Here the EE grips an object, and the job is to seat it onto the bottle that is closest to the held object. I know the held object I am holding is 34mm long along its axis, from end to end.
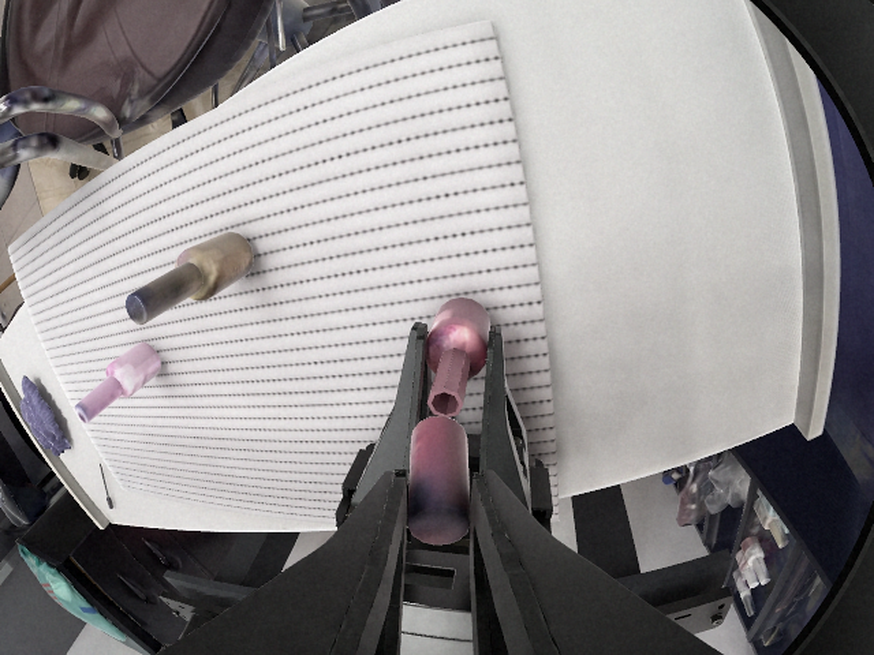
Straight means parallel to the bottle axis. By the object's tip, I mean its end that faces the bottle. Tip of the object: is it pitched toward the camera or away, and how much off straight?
Away, 3°
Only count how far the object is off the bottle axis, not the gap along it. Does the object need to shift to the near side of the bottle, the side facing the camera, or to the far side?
far
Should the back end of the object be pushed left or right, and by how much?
Left, 8°
